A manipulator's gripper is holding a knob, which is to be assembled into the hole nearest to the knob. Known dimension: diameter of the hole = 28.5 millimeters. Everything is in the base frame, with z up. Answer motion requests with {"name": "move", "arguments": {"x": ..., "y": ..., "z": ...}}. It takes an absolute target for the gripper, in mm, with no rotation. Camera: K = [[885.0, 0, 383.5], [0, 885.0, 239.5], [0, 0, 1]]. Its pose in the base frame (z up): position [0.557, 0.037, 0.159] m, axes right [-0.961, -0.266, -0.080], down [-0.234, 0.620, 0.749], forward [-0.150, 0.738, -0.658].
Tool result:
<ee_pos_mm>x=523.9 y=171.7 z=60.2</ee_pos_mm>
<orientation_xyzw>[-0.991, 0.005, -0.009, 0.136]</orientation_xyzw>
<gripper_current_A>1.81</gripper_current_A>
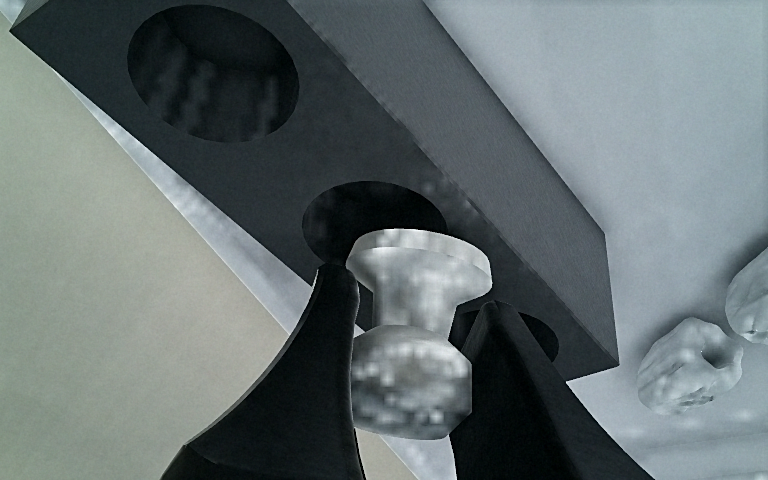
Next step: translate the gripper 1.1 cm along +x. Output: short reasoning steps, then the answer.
Now at x=523.9 y=171.7 z=60.2
Move by x=11.0 y=0.0 z=0.0
x: 523.9 + 11.0 = 534.9
y: 171.7 + 0.0 = 171.7
z: 60.2 + 0.0 = 60.2
Final answer: {"name": "move", "arguments": {"x": 534.9, "y": 171.7, "z": 60.2}}
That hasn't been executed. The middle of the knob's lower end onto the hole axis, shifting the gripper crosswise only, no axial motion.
{"name": "move", "arguments": {"x": 533.0, "y": 173.8, "z": 60.2}}
